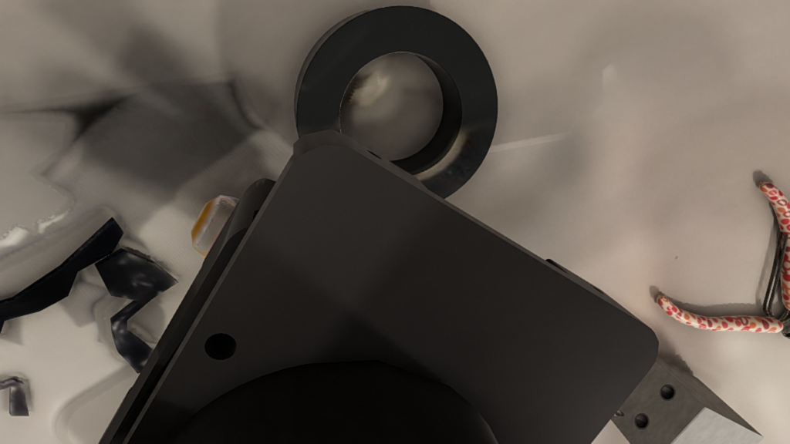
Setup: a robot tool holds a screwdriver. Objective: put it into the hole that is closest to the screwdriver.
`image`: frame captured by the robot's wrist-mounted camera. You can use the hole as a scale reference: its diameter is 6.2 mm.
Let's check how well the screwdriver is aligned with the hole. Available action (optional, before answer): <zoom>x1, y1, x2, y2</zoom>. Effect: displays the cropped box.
<zoom>580, 344, 680, 444</zoom>
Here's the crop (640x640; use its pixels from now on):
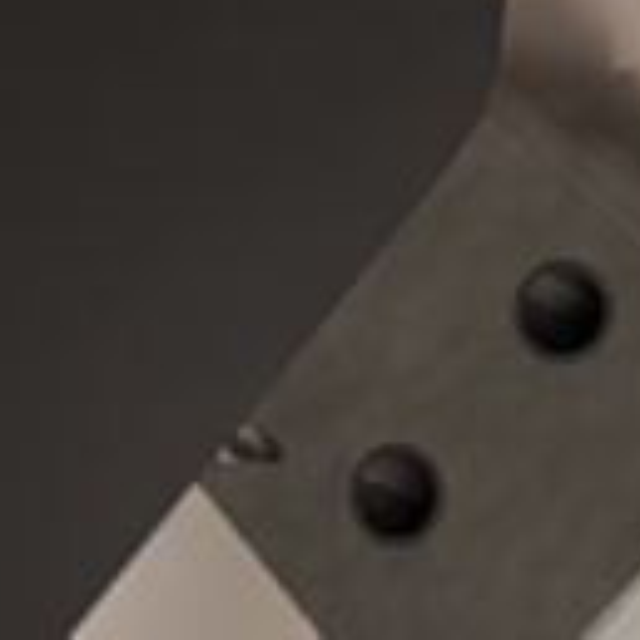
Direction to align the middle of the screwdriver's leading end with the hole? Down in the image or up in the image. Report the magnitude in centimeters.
Up, 0.1 cm
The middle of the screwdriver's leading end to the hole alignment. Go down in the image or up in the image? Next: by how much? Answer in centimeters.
Up, 0.1 cm
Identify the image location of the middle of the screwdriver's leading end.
[276, 453]
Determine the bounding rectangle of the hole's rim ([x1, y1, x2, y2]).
[357, 451, 435, 538]
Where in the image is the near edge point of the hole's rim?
[433, 511]
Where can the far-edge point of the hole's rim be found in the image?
[360, 478]
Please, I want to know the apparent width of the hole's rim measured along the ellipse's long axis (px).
88 px
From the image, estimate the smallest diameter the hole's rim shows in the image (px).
77 px
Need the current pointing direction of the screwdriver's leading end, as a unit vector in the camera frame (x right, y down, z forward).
[0.81, 0.44, 0.38]
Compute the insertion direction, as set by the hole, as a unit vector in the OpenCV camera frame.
[0.81, 0.44, 0.38]
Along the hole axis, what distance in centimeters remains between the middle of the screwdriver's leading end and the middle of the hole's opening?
1.3 cm
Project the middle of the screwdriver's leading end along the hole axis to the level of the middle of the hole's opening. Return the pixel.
[390, 505]
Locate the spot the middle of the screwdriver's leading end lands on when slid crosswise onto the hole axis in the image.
[282, 442]
